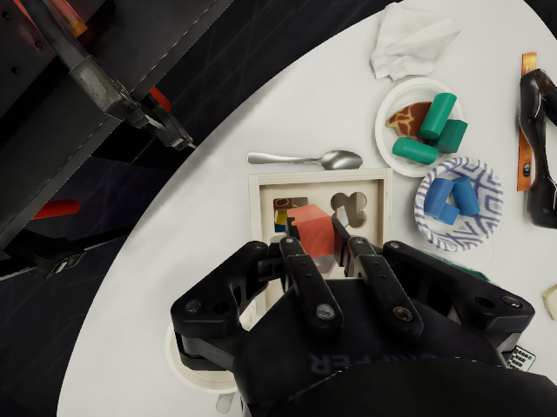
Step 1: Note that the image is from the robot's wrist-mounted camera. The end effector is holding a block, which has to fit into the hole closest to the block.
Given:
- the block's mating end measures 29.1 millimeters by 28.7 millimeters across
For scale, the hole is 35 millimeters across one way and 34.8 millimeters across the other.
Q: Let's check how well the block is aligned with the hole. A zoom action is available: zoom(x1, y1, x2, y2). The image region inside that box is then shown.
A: zoom(240, 180, 340, 280)
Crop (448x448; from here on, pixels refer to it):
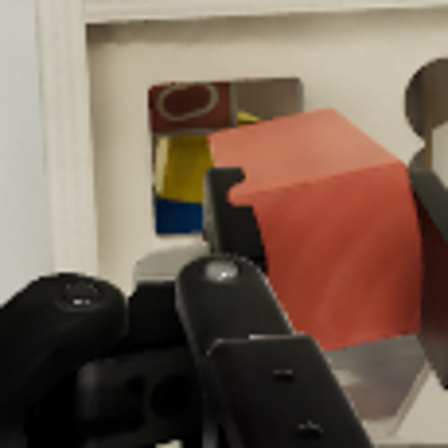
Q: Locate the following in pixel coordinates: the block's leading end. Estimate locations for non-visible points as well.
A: (284, 181)
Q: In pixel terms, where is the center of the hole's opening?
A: (228, 158)
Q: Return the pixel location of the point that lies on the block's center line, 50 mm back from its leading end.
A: (322, 246)
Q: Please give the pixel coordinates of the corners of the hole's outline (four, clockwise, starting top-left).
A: (147, 84), (302, 76), (306, 229), (154, 240)
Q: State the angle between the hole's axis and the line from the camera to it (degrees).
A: 13°
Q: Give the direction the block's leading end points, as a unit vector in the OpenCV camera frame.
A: [-0.01, -0.16, 0.99]
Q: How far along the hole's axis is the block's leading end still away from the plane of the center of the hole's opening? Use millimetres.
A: Unclear from nearly end-on: roughly 0 to 18 mm. A look from the side would help.
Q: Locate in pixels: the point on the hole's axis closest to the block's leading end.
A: (230, 160)
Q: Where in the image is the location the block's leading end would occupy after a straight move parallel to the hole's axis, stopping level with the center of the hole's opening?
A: (281, 180)
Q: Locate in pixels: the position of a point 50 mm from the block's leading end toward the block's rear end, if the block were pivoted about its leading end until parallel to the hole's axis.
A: (350, 232)
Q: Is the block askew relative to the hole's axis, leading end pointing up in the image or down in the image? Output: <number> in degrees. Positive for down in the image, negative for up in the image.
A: -3
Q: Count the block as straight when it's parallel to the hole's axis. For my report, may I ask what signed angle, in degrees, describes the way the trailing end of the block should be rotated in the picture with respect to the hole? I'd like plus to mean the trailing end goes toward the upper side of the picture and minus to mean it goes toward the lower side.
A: +3°
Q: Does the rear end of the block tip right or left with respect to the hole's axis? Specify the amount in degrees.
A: left, 5°
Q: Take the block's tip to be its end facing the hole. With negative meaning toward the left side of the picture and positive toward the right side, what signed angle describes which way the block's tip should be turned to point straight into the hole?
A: -5°
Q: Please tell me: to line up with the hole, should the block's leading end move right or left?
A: left
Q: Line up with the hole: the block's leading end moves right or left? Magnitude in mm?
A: left, 12.2 mm
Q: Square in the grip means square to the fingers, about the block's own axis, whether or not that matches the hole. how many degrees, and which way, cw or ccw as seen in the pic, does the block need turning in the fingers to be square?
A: 13° cw
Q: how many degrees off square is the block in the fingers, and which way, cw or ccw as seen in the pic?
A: 13° ccw
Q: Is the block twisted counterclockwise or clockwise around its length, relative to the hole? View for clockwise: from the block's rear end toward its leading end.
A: counterclockwise
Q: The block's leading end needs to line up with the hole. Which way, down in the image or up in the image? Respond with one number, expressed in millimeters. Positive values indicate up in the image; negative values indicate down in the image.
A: 5.1
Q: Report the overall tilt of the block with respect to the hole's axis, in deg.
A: 6°
